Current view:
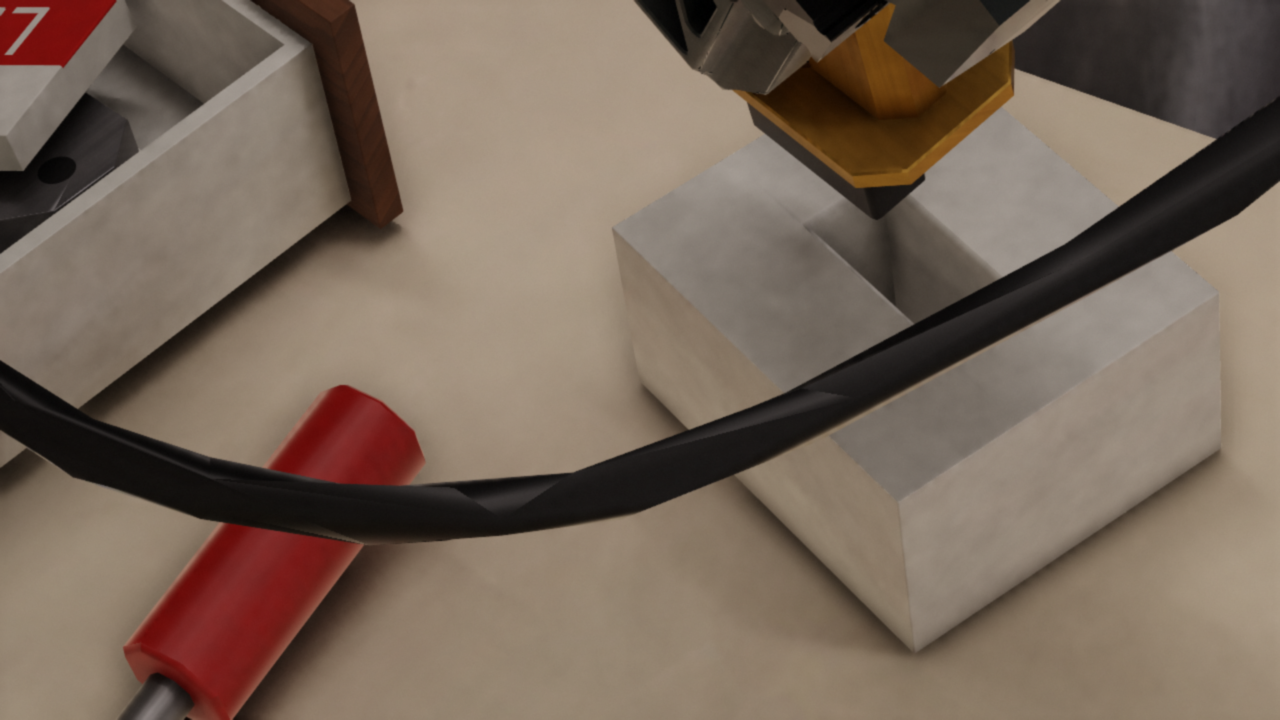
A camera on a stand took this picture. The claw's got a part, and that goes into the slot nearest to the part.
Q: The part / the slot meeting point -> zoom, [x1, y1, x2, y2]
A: [530, 0, 1140, 610]
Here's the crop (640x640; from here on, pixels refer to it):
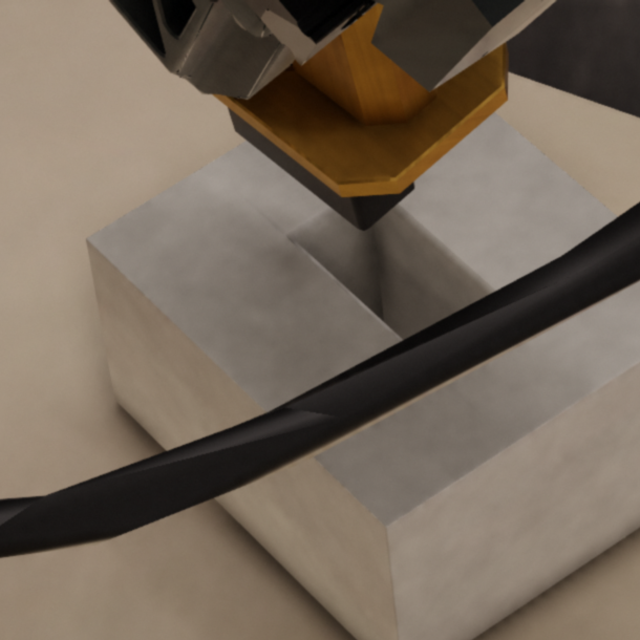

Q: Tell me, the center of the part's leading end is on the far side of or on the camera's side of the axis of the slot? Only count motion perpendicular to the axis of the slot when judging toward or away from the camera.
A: Far side

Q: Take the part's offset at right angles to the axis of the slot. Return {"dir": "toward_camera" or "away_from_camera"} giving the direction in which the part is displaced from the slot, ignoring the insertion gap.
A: {"dir": "away_from_camera"}

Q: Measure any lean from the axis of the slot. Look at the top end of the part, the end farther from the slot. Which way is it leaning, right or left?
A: Left

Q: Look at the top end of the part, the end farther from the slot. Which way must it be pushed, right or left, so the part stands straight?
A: Right

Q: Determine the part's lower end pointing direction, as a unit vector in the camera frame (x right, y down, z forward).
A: [0.21, 0.54, 0.82]

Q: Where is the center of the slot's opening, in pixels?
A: x=398, y=271

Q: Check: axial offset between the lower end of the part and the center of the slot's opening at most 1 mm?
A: No

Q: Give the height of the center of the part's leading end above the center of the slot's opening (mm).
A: 18.7

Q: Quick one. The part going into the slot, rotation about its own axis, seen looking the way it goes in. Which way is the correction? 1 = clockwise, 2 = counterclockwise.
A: 1

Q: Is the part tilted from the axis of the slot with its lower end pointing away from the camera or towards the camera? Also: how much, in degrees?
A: 7 degrees away

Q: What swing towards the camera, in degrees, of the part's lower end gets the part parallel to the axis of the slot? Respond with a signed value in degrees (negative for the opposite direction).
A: 7

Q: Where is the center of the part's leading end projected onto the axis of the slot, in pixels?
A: x=389, y=175

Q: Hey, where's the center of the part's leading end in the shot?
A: x=325, y=160

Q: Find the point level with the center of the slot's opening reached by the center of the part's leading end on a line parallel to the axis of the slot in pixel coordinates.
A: x=336, y=255

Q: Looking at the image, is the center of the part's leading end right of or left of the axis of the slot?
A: Left
